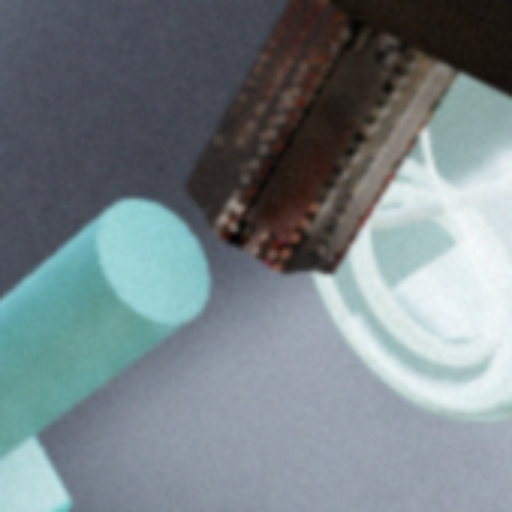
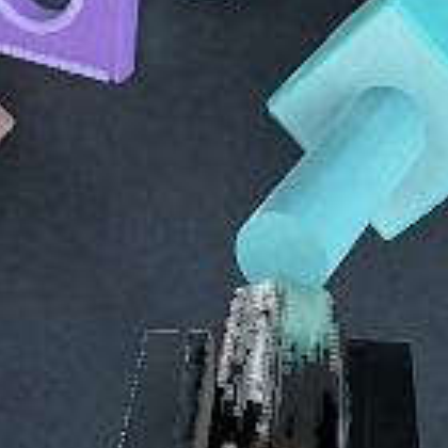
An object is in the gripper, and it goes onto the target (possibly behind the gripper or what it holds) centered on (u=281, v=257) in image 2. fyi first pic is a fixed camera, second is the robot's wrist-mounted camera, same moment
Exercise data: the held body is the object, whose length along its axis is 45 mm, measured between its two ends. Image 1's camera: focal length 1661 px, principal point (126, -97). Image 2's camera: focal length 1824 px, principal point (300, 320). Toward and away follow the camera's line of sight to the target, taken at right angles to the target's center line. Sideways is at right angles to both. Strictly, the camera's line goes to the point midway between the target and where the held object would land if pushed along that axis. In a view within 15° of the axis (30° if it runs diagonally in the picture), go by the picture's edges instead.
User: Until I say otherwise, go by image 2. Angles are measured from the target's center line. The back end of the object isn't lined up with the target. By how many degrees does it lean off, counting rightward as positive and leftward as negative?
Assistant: +11.1°

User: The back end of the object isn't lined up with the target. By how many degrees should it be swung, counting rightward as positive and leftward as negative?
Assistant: -11.1°

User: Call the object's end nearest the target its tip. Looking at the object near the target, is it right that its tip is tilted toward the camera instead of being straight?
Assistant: No

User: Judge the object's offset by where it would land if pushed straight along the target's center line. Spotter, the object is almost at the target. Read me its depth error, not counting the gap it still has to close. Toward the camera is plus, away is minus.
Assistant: -3.2 mm

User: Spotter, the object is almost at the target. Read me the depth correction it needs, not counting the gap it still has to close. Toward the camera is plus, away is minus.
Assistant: +3.2 mm

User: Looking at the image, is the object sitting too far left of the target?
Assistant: No
